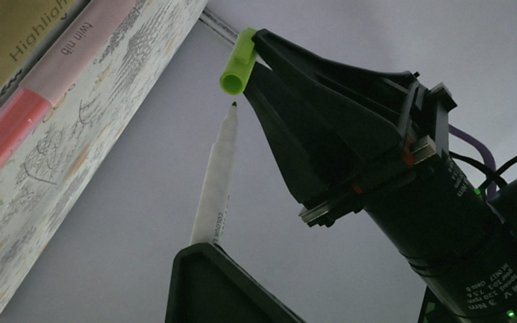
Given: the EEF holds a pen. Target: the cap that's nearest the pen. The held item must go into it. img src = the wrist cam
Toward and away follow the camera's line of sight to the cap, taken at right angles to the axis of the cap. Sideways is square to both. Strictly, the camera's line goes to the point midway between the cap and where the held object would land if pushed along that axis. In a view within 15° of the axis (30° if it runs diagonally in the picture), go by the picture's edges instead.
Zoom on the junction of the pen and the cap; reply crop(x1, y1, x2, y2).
crop(150, 30, 280, 160)
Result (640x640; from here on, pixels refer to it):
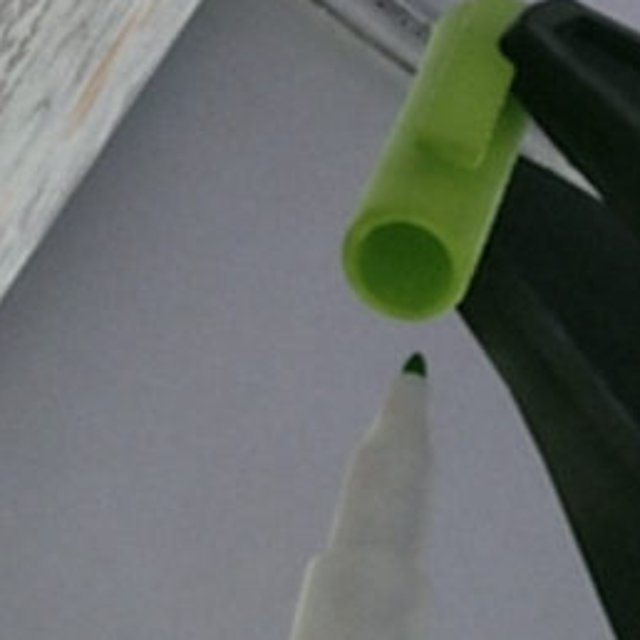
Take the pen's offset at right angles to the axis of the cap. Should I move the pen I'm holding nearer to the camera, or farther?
I should move it nearer.
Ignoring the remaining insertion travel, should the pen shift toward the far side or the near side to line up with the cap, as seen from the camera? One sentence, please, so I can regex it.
It should shift toward the near side.
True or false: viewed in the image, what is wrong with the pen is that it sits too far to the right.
True
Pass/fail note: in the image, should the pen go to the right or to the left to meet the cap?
To the left
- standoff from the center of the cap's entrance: 1.9 mm
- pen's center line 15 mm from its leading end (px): (388, 493)
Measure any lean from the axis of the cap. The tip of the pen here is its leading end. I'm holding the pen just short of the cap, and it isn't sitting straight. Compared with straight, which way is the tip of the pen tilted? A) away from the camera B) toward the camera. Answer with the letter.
B
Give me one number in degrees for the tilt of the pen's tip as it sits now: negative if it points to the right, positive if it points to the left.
+8°
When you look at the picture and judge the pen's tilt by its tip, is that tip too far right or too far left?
The tip is too far left.
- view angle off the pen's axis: 52°
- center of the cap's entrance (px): (404, 265)
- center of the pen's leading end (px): (418, 352)
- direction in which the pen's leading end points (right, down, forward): [0.13, -0.86, 0.49]
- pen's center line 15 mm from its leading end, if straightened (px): (379, 454)
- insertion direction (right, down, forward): [0.16, -0.67, 0.72]
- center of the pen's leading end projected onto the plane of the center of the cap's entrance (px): (423, 341)
